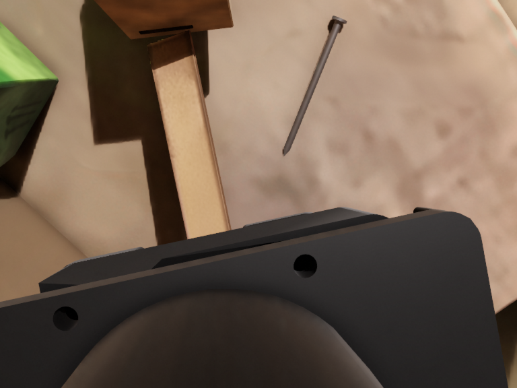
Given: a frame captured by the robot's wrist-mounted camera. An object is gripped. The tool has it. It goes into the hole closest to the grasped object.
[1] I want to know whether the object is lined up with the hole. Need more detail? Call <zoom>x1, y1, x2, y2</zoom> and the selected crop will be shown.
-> <zoom>100, 0, 300, 200</zoom>
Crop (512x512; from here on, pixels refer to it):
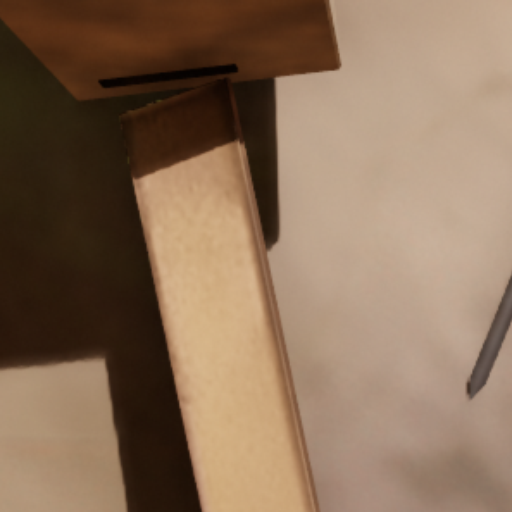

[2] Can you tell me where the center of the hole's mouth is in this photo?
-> (168, 76)

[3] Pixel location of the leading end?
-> (173, 97)

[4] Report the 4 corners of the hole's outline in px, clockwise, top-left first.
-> (96, 80), (235, 63), (239, 72), (103, 88)

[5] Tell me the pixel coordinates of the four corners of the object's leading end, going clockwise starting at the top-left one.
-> (117, 114), (225, 76), (231, 79), (125, 116)

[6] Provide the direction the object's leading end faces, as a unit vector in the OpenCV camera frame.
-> [-0.20, -0.98, -0.02]

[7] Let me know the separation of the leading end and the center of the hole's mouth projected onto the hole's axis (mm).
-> 3.1 mm

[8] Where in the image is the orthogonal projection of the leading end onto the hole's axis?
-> (171, 97)

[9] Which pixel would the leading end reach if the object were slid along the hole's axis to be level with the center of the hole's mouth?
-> (171, 76)

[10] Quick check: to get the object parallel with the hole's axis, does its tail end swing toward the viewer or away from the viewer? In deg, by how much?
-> Away, 1 degree

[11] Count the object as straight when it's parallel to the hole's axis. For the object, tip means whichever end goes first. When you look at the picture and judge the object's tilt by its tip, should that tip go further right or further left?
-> The tip should go further right.

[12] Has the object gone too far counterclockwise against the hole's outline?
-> Yes

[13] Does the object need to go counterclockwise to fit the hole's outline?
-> No

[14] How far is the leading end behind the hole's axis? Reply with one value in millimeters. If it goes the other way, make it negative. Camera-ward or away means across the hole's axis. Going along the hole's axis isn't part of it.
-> 0.0

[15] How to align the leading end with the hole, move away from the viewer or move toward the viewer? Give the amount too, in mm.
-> 0.0 mm

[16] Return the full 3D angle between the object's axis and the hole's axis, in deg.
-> 5 degrees
